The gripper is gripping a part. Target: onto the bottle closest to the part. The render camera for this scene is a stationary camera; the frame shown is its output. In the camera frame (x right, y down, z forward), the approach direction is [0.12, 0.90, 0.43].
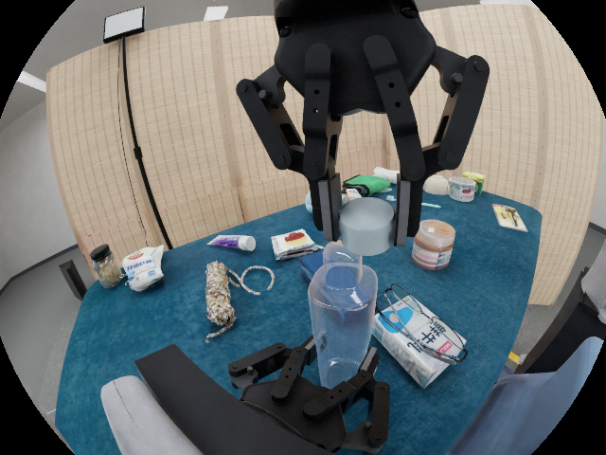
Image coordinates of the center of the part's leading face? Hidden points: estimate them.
(367,236)

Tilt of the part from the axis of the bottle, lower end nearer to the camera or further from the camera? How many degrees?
further, 11°

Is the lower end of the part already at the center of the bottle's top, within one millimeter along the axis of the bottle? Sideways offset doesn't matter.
no

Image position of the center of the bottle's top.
(342,249)

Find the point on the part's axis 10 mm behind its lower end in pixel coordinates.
(367,223)

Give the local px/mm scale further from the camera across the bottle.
0.8

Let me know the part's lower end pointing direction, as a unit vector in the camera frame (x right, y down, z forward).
[0.19, 0.79, 0.58]

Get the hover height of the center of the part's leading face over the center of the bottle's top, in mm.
11 mm

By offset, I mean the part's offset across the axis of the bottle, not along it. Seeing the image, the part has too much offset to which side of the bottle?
The right

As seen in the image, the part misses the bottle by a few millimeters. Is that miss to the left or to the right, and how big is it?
To the right, 16 mm

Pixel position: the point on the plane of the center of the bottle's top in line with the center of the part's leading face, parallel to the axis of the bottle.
(367,251)
